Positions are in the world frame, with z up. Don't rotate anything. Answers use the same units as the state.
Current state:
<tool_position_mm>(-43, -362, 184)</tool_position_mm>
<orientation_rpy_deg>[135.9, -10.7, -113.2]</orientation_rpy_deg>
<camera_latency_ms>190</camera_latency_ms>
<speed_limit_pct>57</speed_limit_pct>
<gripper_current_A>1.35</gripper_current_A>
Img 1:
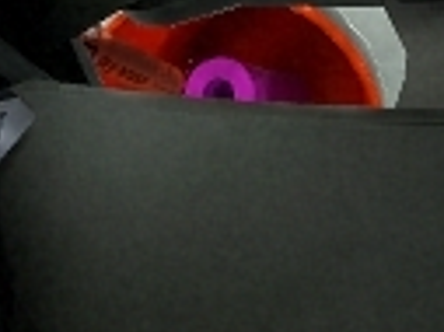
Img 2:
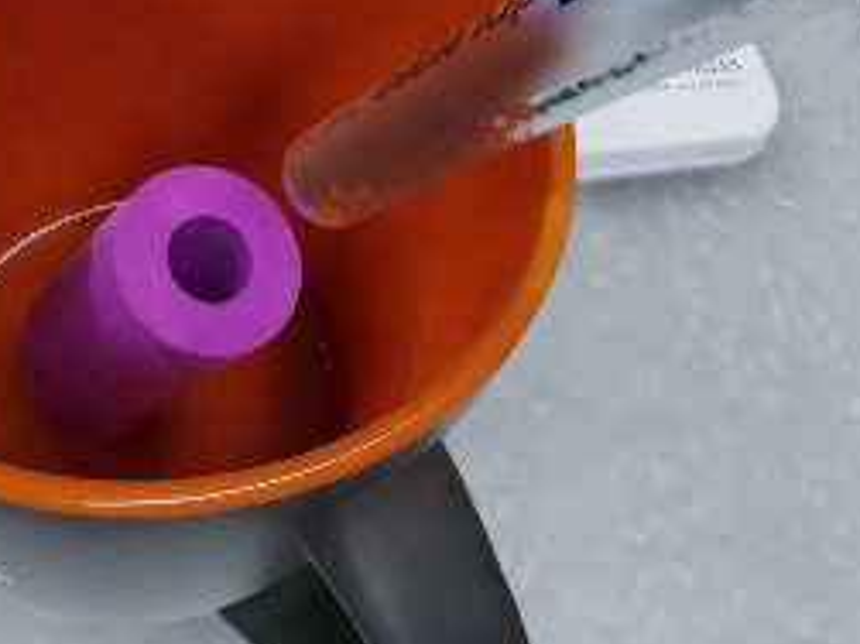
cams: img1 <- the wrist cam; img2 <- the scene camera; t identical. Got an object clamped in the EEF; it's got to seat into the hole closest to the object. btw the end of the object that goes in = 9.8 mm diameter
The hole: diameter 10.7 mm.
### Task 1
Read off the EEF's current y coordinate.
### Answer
-362 mm
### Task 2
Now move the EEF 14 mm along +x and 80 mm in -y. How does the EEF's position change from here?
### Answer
(14, -80, 0)
